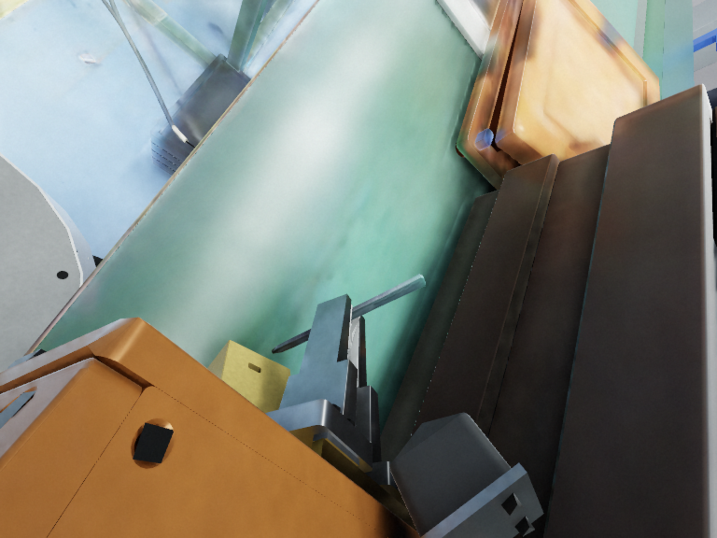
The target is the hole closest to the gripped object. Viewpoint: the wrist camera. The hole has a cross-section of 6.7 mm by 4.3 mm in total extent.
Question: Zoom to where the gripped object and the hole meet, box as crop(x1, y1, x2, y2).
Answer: crop(230, 280, 340, 390)
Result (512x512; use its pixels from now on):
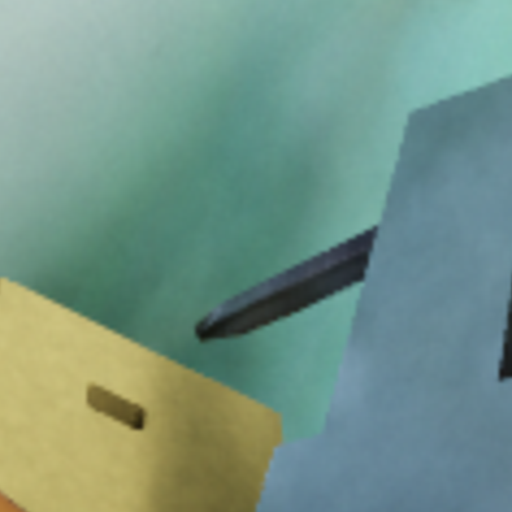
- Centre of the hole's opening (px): [116, 407]
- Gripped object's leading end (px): [199, 333]
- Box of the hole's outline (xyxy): [85, 380, 145, 433]
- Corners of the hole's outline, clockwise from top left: [88, 380], [145, 407], [144, 433], [85, 406]
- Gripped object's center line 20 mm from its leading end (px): [363, 254]
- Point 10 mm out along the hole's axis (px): [175, 331]
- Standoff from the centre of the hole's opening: 8.1 mm
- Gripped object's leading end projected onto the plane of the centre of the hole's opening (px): [153, 391]
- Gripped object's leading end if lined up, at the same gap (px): [164, 346]
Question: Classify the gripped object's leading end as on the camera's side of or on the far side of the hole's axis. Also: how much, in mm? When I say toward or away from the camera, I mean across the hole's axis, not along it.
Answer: Far side, 6.8 mm
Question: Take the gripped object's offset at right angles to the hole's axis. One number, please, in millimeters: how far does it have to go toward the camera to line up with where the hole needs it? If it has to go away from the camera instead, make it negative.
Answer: +6.8 mm
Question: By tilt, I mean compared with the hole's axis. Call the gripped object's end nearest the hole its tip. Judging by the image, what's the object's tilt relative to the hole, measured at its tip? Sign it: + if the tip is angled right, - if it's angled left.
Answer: -24.6°
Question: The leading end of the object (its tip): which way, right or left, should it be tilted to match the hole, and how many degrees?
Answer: Right, 24.6°
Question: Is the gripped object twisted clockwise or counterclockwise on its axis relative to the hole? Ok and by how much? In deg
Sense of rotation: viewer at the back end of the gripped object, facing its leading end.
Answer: Hard to tell from this view: probably between 17.0° clockwise and 21.0° counterclockwise. A closer look or another angle would help.
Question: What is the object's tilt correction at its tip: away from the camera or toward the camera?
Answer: The tip needs 5.1° toward the camera.
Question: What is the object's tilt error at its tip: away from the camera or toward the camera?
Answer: The tip is off by 5.1° away from the camera.
